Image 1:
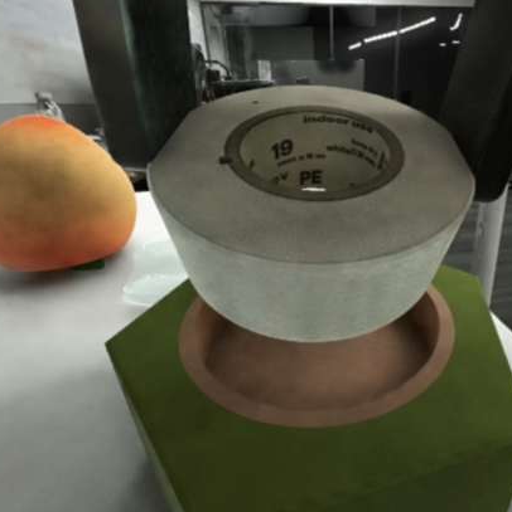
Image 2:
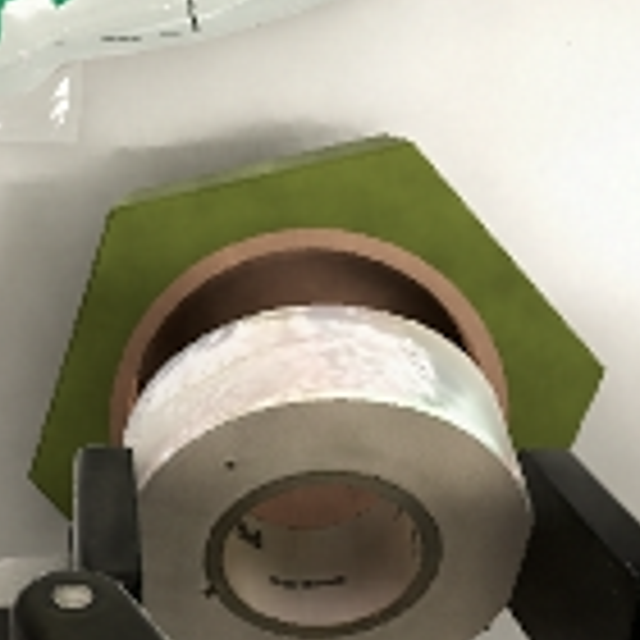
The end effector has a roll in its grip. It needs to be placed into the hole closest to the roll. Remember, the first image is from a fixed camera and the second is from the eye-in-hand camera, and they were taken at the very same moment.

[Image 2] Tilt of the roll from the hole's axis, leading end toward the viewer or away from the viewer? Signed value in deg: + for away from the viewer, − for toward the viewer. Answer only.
-23
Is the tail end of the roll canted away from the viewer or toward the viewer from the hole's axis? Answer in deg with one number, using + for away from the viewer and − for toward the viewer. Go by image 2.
23
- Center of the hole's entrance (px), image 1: (317, 303)
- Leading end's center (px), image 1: (313, 224)
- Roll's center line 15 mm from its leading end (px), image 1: (315, 167)
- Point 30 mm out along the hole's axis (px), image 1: (313, 184)
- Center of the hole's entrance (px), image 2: (305, 426)
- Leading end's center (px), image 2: (309, 462)
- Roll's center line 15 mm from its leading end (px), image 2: (318, 534)
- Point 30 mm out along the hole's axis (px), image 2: (315, 483)
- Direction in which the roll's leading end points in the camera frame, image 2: [0.06, -0.64, 0.77]
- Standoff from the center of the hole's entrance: 20.9 mm
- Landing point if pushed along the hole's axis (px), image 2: (302, 425)
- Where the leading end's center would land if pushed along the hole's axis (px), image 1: (316, 302)
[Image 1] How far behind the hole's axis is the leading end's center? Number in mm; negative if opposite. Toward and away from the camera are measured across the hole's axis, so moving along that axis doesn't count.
0.3
